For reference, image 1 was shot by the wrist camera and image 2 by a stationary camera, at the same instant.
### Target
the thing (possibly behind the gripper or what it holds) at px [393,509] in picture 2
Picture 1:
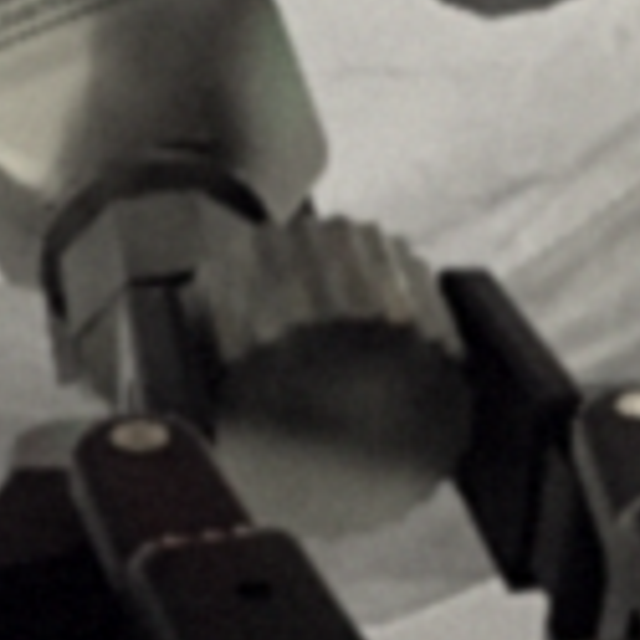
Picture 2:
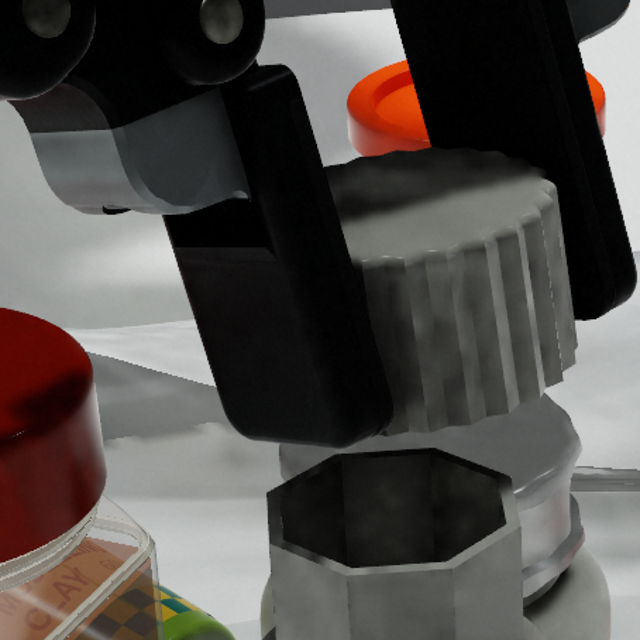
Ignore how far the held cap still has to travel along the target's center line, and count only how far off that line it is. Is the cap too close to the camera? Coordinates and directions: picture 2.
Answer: No.
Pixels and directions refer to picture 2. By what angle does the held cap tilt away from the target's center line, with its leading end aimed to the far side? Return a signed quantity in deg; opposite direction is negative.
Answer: -3
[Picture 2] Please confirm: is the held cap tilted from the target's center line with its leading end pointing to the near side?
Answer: yes
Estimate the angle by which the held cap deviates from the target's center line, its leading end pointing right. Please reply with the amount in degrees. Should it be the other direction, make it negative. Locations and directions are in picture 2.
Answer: 6
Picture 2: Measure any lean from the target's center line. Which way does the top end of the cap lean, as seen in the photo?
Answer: Left
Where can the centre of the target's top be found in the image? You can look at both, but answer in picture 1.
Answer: (179, 353)
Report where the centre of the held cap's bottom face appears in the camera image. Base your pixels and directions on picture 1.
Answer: (304, 334)
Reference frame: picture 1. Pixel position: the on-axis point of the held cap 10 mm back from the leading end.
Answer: (320, 386)
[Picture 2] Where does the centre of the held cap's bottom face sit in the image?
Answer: (424, 367)
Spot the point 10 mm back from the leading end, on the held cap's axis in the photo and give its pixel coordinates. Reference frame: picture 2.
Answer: (411, 280)
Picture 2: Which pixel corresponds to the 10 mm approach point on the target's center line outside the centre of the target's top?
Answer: (389, 423)
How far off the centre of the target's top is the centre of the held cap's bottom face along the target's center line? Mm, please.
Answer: 8.4 mm
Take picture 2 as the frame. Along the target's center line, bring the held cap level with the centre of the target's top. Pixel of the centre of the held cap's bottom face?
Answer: (426, 437)
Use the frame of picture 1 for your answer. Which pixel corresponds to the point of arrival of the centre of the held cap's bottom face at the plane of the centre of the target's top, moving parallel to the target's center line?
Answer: (289, 288)
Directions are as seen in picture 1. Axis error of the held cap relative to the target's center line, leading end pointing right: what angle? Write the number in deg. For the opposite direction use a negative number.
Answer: 1
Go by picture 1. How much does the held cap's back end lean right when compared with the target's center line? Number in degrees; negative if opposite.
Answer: -1
